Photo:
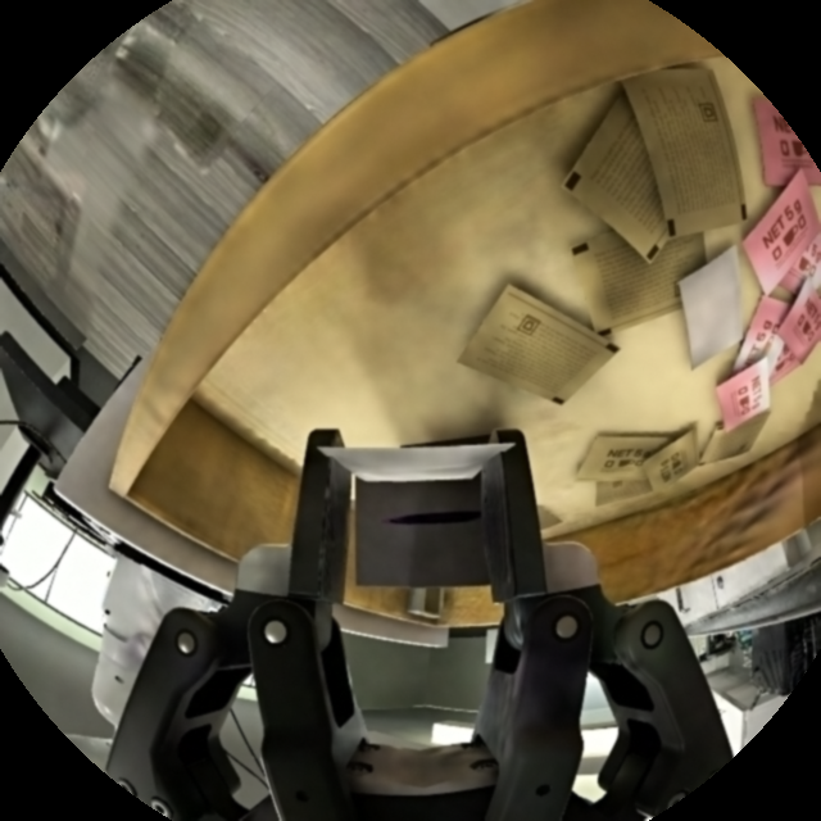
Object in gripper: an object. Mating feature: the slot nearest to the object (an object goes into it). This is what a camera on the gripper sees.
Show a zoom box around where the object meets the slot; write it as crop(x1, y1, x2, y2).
crop(170, 330, 540, 700)
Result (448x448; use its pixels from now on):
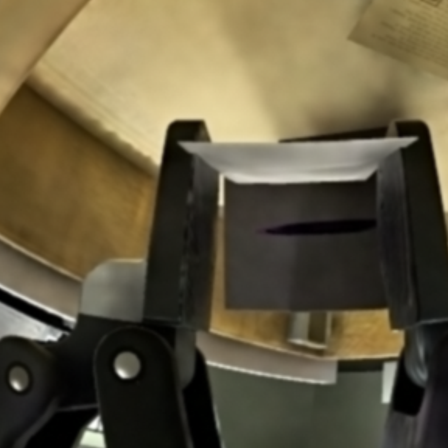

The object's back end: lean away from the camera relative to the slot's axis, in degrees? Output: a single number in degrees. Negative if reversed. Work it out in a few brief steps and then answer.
Leading end at (302, 181)
50 mm back along its center line: (295, 152)
If it were straight, that would be at (222, 132)
The difference has a component of 69.1 px closer to the camera
At about 4.95 px/mm, that's 69.1 / 4.95 = 14.0 mm
Its back end leans asin(14.0 / 50) = 16° that way, so its leading end points farther from the camera
Final answer: -16

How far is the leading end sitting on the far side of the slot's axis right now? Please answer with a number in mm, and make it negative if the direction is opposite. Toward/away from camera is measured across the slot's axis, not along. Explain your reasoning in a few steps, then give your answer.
Leading end at (302, 181), slot at (323, 227)
Gap along the axis ≈ 10.0 mm
Pushed straight in, it lands at (311, 187)
Its miss has a component of 27.5 px farther from the camera
Scale that way ≈ 3.03 px/mm
Offset = 27.5 / 3.03 = 9.1 mm
Final answer: 9.1

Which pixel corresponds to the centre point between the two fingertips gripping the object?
(298, 143)

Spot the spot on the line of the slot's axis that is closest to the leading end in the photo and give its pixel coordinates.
(315, 225)
